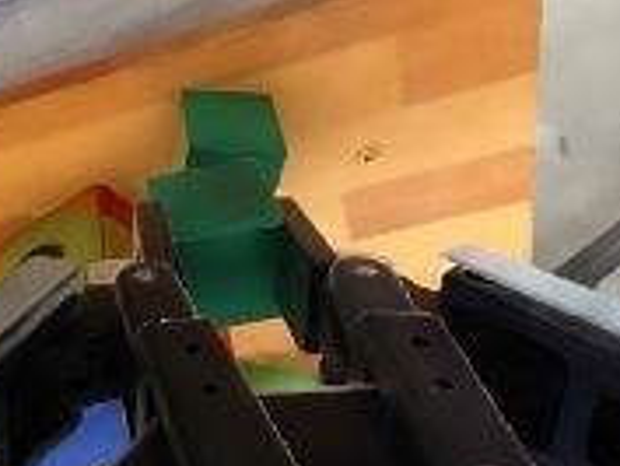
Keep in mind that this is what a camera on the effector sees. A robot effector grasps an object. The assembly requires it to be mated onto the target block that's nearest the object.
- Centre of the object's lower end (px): [205, 212]
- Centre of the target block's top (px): [229, 186]
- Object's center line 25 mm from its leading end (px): [224, 272]
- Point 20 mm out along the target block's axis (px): [238, 236]
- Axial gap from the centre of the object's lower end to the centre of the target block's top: 18.7 mm
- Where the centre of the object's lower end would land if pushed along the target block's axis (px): [198, 166]

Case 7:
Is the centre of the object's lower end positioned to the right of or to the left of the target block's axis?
Left

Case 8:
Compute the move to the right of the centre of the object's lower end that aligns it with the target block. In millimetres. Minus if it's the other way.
8.0

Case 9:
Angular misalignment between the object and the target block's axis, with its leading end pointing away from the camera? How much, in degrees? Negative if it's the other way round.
10

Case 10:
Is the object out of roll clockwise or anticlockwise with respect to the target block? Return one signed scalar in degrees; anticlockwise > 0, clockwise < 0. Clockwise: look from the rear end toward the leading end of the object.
13

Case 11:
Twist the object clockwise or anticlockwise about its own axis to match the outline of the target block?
Clockwise

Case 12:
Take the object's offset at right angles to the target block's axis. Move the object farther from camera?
Yes

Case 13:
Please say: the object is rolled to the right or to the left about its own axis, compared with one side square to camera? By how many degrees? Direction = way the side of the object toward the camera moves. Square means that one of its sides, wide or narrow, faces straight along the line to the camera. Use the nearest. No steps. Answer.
Right, 10°

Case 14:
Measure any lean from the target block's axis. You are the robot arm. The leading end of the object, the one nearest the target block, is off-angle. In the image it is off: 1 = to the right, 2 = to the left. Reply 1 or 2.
2
